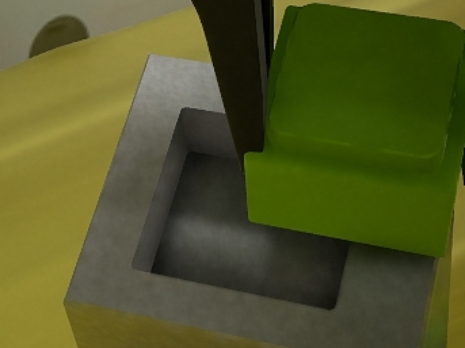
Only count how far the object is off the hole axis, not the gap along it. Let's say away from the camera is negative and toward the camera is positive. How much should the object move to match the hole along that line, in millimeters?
+7.9 mm

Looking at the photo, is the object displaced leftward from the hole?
No
